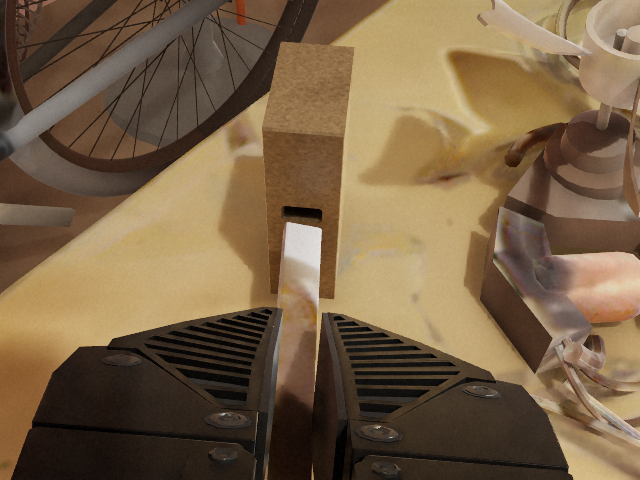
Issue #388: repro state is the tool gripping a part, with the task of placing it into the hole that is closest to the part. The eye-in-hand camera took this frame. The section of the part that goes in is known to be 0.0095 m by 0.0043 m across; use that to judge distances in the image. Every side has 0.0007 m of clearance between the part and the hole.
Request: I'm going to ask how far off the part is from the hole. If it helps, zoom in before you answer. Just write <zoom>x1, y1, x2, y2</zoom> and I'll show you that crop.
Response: <zoom>180, 150, 410, 380</zoom>
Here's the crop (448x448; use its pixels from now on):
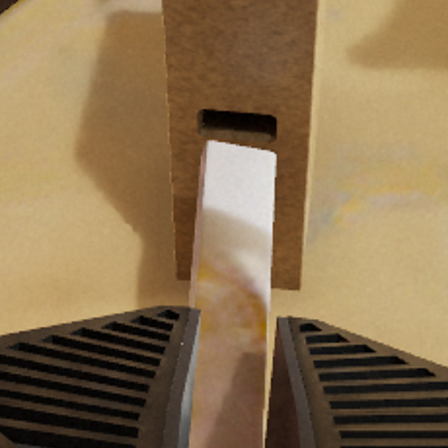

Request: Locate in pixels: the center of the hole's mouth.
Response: (237, 126)

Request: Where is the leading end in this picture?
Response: (238, 156)

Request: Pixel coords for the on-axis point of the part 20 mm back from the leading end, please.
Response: (231, 284)

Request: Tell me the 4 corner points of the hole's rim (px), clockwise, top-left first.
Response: (196, 108), (277, 115), (276, 143), (197, 136)

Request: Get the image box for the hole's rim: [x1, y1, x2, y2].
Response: [196, 108, 277, 143]

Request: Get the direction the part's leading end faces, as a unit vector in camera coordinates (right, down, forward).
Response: [0.03, -0.79, 0.62]

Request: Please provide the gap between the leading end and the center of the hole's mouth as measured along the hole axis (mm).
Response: 7.2

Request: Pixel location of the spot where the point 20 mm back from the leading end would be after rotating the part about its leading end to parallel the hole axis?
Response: (219, 280)

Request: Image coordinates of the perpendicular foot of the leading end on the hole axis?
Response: (231, 166)

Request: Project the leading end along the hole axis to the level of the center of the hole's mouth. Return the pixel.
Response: (244, 115)

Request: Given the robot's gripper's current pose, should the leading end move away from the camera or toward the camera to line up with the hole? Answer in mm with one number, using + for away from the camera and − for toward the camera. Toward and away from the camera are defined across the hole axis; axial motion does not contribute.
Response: 2.3

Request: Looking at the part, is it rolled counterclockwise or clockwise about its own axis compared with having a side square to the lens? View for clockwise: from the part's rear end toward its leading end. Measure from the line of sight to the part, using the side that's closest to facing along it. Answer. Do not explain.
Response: clockwise

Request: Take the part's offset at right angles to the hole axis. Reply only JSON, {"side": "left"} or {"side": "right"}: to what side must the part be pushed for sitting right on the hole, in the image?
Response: {"side": "left"}

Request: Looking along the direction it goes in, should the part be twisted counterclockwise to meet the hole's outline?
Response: Yes.

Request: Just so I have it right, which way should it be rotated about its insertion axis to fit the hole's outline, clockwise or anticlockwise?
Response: Anticlockwise
